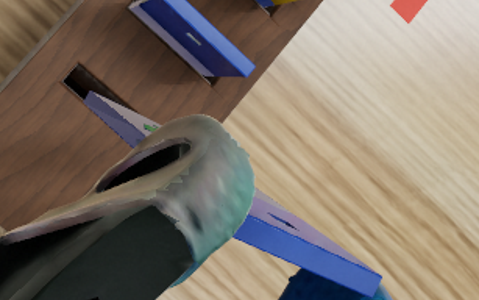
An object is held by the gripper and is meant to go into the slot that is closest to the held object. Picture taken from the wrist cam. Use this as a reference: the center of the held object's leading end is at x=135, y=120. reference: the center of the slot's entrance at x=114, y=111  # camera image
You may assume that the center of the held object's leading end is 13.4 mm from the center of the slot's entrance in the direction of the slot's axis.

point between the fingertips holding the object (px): x=291, y=170
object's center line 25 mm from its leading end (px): x=173, y=150
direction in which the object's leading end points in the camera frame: [-0.37, -0.15, 0.92]
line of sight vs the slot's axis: 10.3 degrees
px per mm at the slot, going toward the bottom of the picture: 4.2
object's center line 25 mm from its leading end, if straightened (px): x=161, y=128
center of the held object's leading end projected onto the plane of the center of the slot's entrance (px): x=124, y=116
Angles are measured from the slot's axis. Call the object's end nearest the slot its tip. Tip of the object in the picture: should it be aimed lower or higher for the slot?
lower
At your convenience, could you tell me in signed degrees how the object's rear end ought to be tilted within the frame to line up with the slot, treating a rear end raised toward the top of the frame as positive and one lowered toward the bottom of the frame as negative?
+9.7°
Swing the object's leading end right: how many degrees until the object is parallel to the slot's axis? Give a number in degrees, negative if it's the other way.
5.6
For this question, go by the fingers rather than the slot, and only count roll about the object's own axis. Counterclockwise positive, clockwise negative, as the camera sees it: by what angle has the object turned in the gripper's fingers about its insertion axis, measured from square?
14.9°
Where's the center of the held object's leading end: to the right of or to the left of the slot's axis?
right
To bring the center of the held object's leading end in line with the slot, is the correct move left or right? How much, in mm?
left, 2.6 mm
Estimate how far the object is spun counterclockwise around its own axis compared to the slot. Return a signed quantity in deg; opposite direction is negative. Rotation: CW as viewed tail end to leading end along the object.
14.8
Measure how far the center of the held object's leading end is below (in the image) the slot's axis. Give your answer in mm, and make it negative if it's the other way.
1.4
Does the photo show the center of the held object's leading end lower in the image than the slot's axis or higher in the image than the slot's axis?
lower
